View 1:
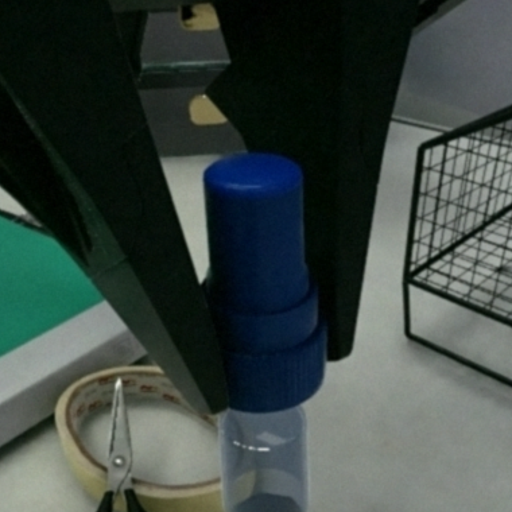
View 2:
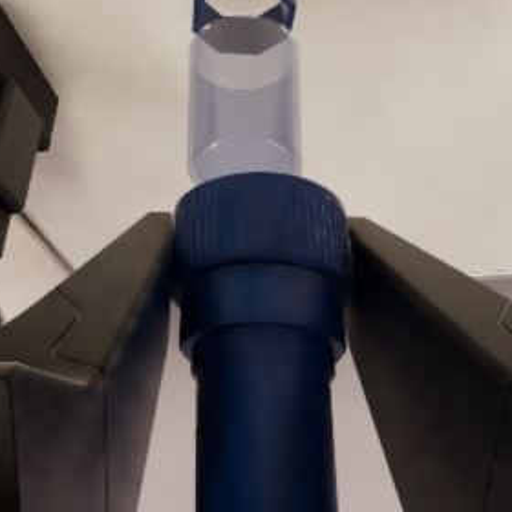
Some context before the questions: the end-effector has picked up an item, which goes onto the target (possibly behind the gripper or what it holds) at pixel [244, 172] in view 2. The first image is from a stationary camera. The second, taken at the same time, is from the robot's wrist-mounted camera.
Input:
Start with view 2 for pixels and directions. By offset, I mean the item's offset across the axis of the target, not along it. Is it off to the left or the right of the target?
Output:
right
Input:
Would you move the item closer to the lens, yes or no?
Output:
No
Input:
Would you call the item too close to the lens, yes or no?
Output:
Yes
